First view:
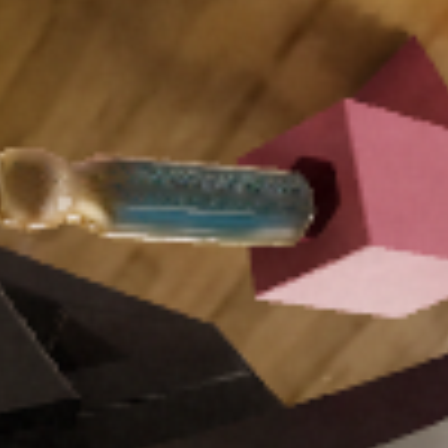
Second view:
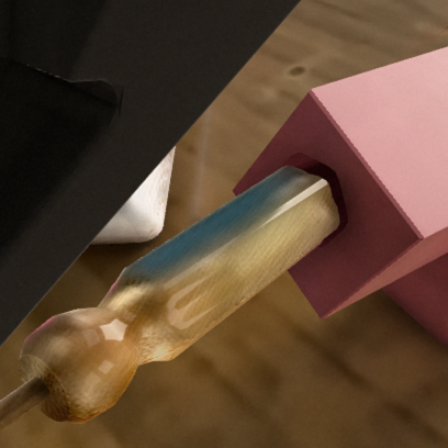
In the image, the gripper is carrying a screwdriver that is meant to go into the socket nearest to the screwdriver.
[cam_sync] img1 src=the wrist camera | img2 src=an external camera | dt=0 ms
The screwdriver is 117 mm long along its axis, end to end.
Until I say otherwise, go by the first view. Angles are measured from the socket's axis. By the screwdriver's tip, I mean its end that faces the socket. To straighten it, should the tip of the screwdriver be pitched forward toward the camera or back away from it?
The tip should be pitched back away from the camera.

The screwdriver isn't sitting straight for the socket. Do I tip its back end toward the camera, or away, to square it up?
Toward

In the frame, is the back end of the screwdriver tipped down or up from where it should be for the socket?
down

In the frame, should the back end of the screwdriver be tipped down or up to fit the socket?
up

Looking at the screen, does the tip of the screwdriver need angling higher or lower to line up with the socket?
Lower

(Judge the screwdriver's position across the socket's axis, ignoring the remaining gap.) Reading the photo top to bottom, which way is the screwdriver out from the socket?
Toward the bottom

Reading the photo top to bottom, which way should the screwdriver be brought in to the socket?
Toward the top

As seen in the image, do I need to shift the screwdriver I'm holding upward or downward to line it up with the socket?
upward
